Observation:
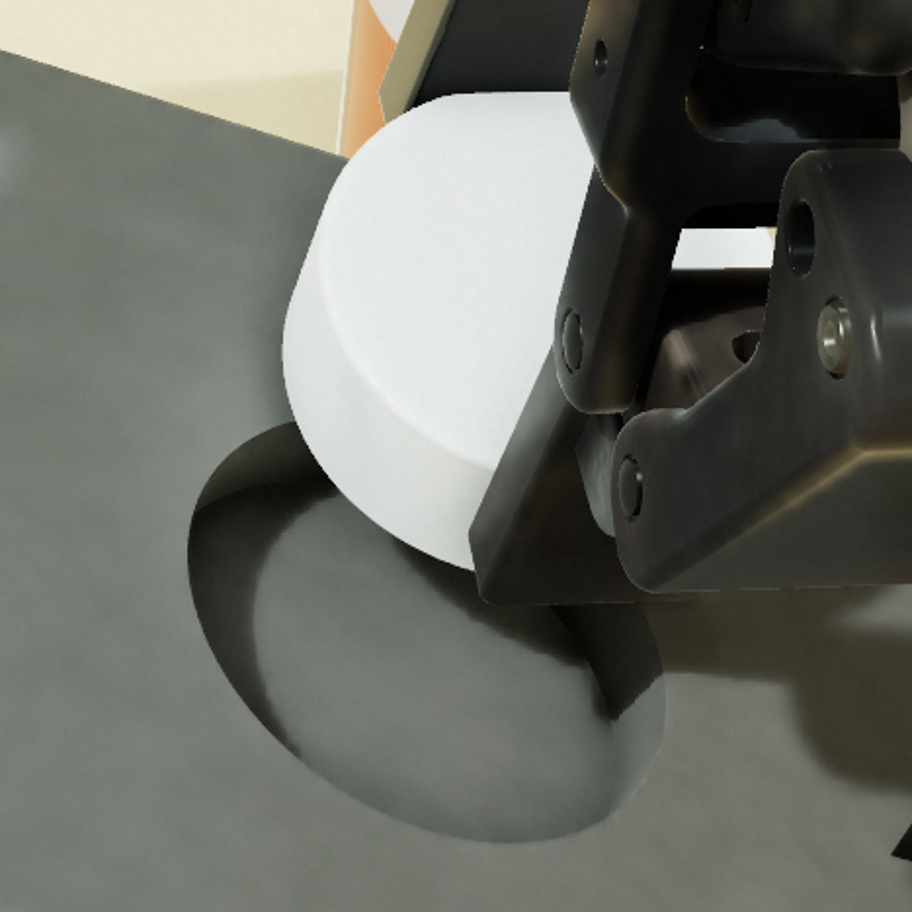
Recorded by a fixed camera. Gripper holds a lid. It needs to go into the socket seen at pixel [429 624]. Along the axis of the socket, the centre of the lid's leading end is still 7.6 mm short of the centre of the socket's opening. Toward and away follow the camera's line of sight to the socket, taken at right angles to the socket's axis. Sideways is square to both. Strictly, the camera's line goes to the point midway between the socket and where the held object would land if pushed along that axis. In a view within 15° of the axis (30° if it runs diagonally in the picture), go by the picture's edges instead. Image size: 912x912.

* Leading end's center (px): (515, 379)
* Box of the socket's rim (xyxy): [187, 415, 665, 843]
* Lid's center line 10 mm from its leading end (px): (539, 319)
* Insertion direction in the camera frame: [-0.41, 0.61, 0.68]
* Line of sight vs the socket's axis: 47°
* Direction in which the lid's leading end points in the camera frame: [-0.19, 0.54, 0.82]
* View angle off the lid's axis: 36°
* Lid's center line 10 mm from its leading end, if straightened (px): (563, 312)
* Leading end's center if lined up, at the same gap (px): (466, 574)
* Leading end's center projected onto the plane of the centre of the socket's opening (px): (479, 429)

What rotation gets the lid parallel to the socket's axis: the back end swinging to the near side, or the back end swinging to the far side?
Far side

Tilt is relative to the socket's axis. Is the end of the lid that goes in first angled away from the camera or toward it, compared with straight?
away

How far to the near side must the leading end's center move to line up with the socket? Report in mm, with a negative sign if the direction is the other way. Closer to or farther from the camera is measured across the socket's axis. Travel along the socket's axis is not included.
+26
